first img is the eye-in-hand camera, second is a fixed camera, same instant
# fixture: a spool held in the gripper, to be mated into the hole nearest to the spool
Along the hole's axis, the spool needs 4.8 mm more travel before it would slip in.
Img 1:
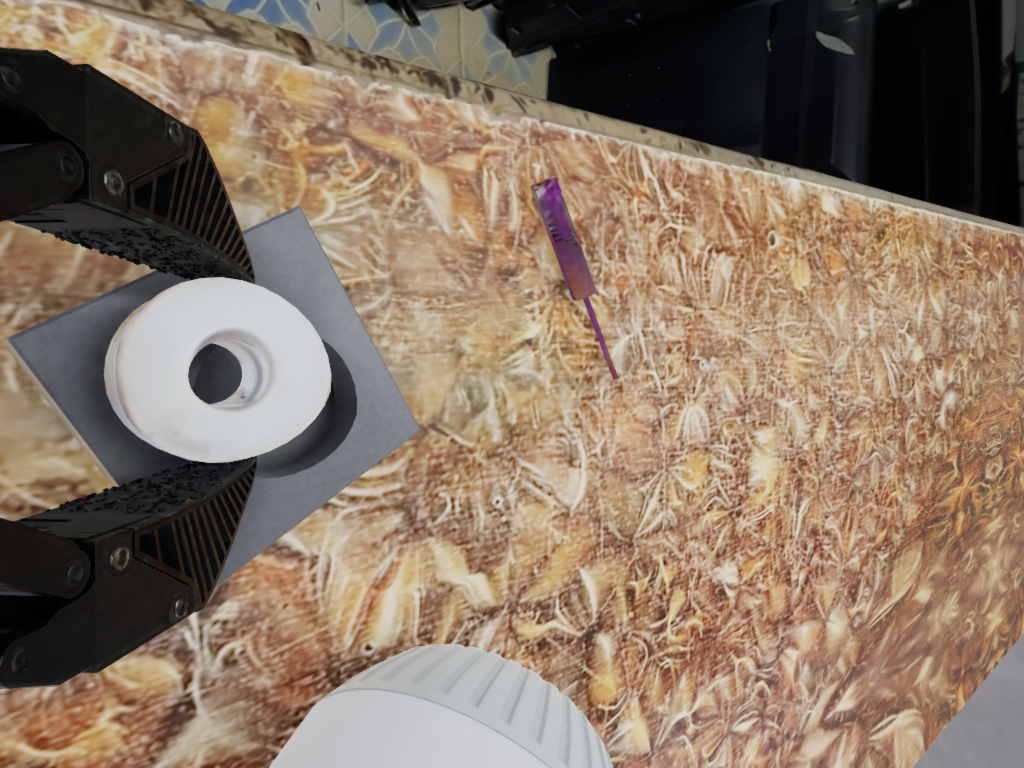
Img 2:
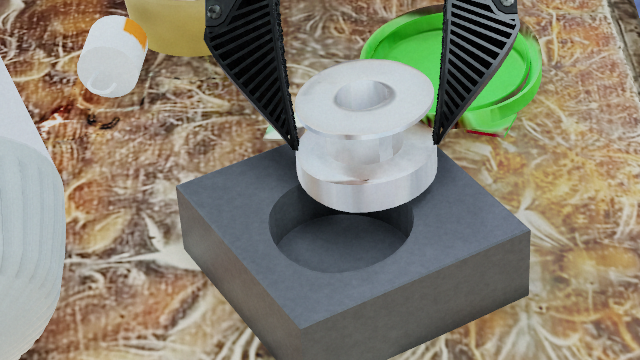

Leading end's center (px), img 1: (209, 374)
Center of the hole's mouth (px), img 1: (281, 402)
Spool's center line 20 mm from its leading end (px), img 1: (224, 374)
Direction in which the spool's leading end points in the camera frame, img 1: [-0.58, -0.01, 0.81]
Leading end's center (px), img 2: (364, 169)
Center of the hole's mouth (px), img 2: (338, 222)
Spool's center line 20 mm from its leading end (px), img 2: (362, 122)
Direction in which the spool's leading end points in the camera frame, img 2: [0.05, 0.83, 0.55]
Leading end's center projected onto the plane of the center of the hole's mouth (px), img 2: (364, 180)
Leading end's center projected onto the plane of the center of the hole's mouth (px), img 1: (205, 374)

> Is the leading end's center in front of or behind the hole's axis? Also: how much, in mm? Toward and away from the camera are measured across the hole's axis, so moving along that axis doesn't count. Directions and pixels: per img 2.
23 mm behind

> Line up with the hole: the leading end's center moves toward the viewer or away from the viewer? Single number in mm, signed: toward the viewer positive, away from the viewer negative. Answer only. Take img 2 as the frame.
+23

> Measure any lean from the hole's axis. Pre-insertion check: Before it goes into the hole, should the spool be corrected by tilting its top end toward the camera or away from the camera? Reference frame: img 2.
Its top end should be tilted 4° toward the camera.

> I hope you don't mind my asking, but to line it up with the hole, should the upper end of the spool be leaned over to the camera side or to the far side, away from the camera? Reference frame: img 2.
Camera side
